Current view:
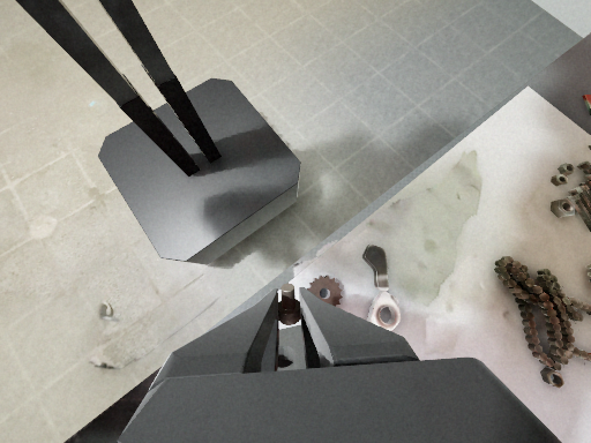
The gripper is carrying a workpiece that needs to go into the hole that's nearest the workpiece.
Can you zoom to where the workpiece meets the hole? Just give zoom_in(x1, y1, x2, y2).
zoom_in(210, 260, 370, 420)
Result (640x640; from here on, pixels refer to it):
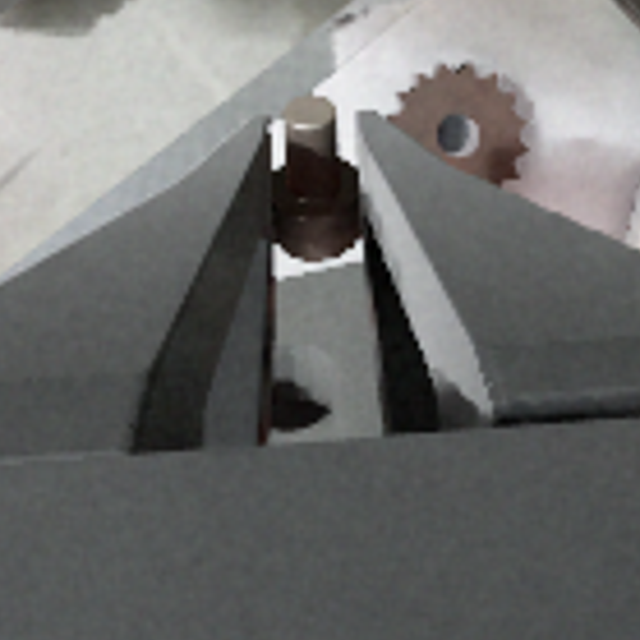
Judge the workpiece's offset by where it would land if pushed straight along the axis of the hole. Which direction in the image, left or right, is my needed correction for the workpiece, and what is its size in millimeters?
Left, 6 mm
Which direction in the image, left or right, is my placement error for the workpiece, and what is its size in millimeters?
Right, 6 mm
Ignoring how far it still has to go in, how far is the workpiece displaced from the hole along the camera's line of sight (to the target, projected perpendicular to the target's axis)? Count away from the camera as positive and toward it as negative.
-7 mm
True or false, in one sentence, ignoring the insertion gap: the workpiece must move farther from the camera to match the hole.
True, it must move farther from the camera.
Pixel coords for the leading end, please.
(317, 226)
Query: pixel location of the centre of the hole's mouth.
(291, 385)
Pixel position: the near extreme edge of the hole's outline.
(293, 431)
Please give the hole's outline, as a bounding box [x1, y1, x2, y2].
[241, 343, 341, 431]
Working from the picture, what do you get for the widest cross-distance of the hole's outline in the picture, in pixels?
103
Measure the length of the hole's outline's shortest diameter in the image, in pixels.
86
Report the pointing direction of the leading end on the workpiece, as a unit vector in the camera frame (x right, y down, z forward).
[0.04, 0.93, 0.37]
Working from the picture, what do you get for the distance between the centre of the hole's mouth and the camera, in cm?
16.3 cm
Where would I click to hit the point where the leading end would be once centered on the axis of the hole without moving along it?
(276, 197)
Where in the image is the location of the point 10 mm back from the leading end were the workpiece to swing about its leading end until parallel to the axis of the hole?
(313, 165)
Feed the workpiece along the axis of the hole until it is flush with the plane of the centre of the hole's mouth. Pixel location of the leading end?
(330, 421)
